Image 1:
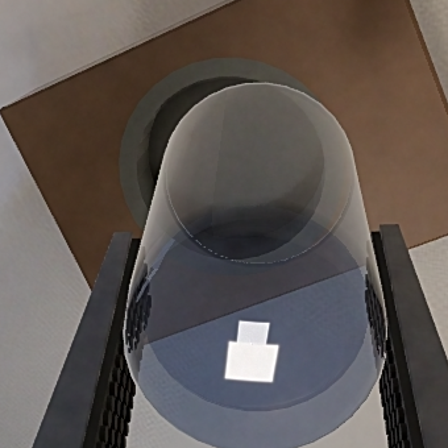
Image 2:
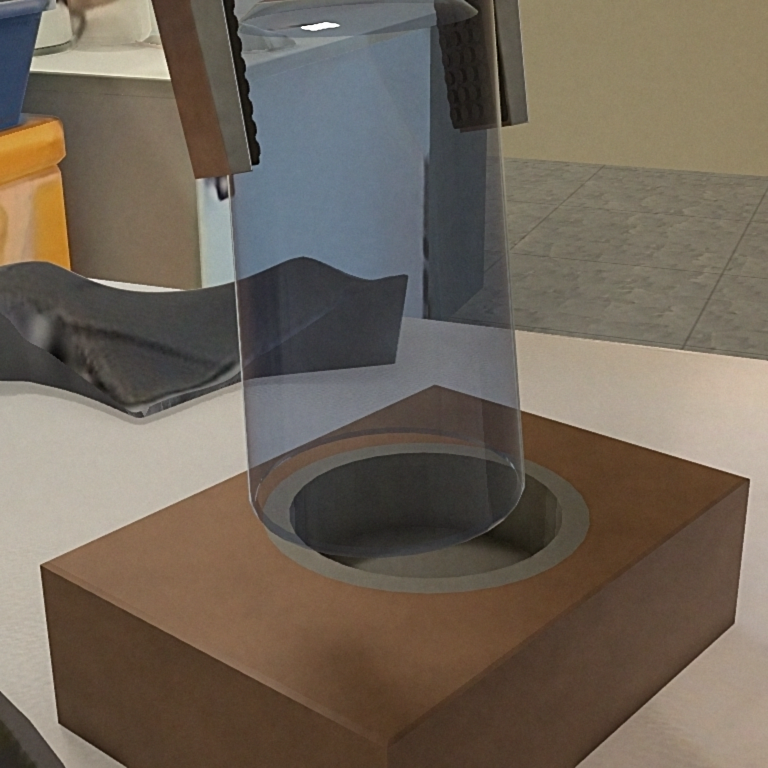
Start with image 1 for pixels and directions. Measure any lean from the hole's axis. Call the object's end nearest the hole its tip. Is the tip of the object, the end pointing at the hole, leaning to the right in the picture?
No

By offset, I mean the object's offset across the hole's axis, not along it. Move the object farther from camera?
Yes

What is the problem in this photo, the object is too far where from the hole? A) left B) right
B

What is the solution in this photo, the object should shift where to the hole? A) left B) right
A
